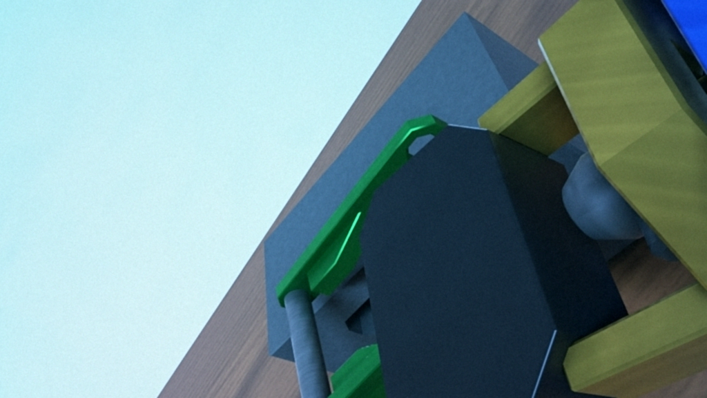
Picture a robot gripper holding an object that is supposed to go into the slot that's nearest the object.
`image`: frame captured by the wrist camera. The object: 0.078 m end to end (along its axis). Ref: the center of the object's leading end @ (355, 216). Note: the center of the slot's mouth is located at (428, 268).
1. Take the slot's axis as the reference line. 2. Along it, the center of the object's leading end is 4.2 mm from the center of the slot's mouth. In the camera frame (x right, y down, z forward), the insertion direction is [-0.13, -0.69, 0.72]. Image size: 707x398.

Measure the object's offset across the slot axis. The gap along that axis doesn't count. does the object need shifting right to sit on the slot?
yes
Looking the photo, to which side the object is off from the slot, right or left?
Left
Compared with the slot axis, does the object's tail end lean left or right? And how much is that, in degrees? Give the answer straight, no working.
5° right
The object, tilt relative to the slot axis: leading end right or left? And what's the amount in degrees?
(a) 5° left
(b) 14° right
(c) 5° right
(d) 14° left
a
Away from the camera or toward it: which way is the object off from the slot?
toward
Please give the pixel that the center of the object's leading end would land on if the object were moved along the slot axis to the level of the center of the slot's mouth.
(353, 205)
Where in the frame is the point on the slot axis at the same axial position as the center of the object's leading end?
(432, 279)
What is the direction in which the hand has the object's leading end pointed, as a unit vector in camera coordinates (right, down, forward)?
[-0.22, -0.65, 0.73]
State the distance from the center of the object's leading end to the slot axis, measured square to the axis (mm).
36.3
